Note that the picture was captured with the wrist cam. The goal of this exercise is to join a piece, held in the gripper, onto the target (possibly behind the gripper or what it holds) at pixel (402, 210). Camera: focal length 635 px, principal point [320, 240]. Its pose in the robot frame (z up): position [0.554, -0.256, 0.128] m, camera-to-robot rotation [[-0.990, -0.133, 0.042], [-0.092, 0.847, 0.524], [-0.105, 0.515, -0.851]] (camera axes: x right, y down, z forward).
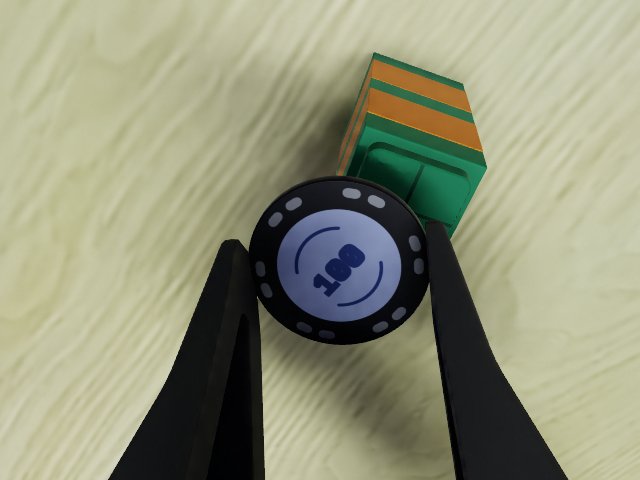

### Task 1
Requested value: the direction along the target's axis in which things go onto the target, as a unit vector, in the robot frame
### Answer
[0.00, 0.00, -1.00]
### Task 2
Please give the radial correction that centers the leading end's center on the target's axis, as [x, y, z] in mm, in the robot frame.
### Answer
[-13.7, -3.3, 0.0]
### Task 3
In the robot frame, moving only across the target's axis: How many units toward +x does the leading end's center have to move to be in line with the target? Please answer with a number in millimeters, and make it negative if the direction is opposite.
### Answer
-13.7
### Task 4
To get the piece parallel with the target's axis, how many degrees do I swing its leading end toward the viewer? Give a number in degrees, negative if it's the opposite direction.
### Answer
8
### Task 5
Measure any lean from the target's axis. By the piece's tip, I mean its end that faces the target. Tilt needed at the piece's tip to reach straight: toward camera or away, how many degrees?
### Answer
Toward, 8°
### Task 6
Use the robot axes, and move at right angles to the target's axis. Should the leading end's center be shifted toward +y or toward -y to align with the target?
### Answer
-y
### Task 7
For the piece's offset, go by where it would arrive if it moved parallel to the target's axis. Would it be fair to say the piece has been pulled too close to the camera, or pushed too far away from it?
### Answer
pushed
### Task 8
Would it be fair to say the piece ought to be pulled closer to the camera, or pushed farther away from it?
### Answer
pulled
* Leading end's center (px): [339, 261]
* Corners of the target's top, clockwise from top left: [370, 145], [476, 181], [431, 268], [334, 236]
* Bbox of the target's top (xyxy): [334, 145, 476, 268]
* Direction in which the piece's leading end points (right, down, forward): [0.09, -0.40, 0.91]
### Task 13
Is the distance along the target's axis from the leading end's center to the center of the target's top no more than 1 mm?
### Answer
No
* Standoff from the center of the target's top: 21.7 mm
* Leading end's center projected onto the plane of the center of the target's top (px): [346, 214]
